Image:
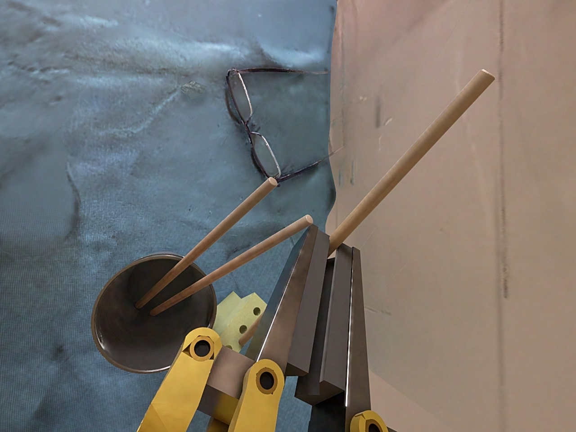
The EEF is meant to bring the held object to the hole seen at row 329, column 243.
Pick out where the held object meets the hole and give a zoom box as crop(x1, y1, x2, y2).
crop(180, 290, 280, 390)
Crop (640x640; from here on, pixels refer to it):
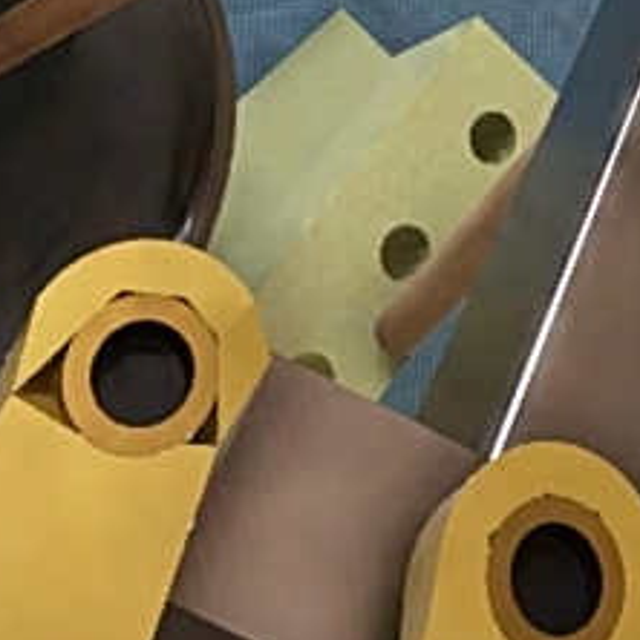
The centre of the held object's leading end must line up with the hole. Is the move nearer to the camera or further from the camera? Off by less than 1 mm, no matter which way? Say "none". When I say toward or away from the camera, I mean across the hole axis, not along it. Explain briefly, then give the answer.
Leading end at (398, 332), hole at (405, 253)
Gap along the axis ≈ 1.7 mm
Pushed straight in, it lands at (393, 332)
Its miss has a component of 18.6 px nearer to the camera
Scale that way ≈ 7.04 px/mm
Offset = 18.6 / 7.04 = 2.6 mm
Answer: further
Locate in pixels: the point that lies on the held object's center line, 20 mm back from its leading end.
(448, 277)
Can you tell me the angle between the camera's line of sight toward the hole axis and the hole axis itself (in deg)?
20
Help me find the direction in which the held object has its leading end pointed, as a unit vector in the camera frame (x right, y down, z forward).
[-0.43, 0.65, 0.62]
